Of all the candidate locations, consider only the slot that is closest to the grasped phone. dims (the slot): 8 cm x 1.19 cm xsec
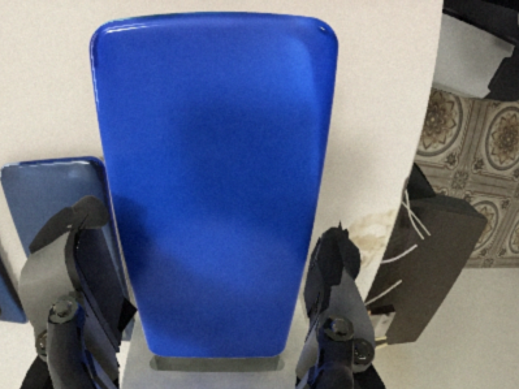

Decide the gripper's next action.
Shift the grasped phone 1.6 mm towards the camera. Then push it straight in.
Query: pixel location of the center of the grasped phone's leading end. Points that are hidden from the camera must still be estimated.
(216, 354)
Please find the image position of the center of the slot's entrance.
(217, 363)
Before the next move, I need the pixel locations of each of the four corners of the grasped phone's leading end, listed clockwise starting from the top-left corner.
(157, 348), (275, 349), (276, 358), (156, 357)
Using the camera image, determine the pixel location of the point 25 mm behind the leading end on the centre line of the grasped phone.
(216, 328)
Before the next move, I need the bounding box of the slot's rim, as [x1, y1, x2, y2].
[148, 353, 285, 370]
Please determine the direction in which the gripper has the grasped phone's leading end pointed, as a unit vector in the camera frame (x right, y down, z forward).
[0.00, 0.79, 0.62]
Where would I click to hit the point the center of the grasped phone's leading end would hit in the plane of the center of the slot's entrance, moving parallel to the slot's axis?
(216, 361)
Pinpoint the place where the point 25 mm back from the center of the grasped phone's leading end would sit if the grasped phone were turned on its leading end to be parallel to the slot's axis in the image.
(216, 327)
